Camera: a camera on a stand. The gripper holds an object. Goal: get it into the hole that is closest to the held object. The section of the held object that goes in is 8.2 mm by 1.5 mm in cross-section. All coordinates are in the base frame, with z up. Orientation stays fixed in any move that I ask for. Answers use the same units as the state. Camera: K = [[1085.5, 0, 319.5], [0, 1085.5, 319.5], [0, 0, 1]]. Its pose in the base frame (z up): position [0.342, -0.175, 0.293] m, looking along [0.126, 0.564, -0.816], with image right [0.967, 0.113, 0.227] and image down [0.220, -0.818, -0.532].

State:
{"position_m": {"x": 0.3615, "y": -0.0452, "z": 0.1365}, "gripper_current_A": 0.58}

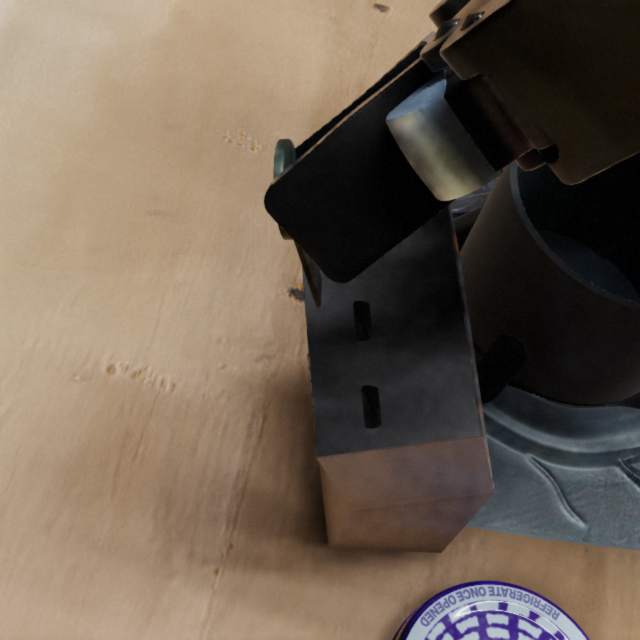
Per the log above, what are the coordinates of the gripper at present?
{"x": 0.3615, "y": -0.0452, "z": 0.1365}
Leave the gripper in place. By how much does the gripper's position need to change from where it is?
{"x": 0.0000, "y": 0.0000, "z": 0.0000}
